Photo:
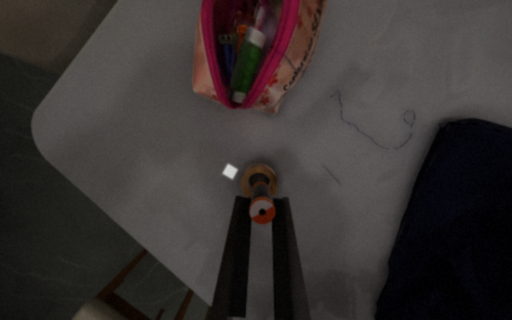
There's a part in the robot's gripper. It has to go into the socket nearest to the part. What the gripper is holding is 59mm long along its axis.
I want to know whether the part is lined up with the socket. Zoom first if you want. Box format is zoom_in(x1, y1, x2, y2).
zoom_in(220, 150, 320, 250)
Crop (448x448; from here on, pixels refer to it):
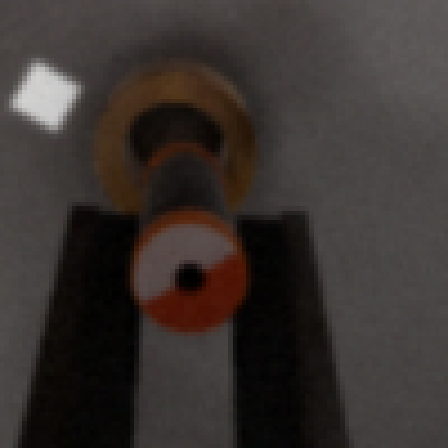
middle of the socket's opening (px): (174, 154)
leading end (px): (182, 180)

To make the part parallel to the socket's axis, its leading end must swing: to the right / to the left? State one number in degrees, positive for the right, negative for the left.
1
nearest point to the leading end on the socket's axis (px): (172, 190)

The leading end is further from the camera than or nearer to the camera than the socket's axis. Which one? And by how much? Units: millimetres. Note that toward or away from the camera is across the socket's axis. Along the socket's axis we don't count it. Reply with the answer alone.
nearer, 2.5 mm
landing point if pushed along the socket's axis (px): (183, 145)

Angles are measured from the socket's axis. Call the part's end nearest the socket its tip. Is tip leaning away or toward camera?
away

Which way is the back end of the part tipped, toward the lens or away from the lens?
Toward the lens

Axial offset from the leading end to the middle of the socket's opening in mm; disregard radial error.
Can't tell exactly at this size: roughly 16 to 37 mm. A closer look would settle it.

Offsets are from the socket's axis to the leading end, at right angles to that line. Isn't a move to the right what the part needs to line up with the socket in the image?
No

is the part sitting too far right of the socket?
yes
